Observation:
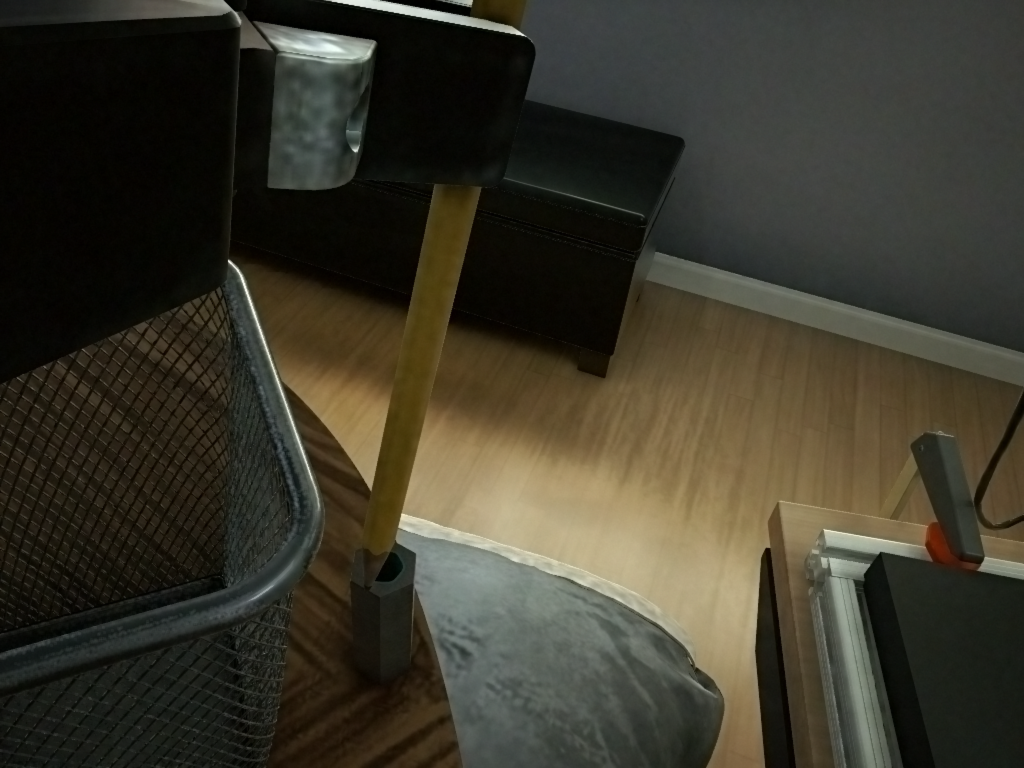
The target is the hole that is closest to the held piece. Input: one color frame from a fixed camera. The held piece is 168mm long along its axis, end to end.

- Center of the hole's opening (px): (383,566)
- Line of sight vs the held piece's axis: 38°
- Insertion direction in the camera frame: [-0.11, 0.74, 0.67]
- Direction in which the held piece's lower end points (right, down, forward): [-0.25, 0.79, 0.56]
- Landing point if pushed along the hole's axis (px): (366,593)
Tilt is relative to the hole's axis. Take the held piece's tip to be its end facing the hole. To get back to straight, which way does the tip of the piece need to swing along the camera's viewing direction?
Away from the camera
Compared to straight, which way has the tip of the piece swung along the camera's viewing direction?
Toward the camera
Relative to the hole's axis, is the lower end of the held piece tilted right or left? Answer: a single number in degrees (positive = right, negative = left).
-9
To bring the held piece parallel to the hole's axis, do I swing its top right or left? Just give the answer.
Left
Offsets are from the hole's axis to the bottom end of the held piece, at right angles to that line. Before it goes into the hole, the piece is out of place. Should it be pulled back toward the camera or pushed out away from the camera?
Pushed out
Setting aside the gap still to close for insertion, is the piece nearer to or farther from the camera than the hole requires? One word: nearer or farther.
nearer
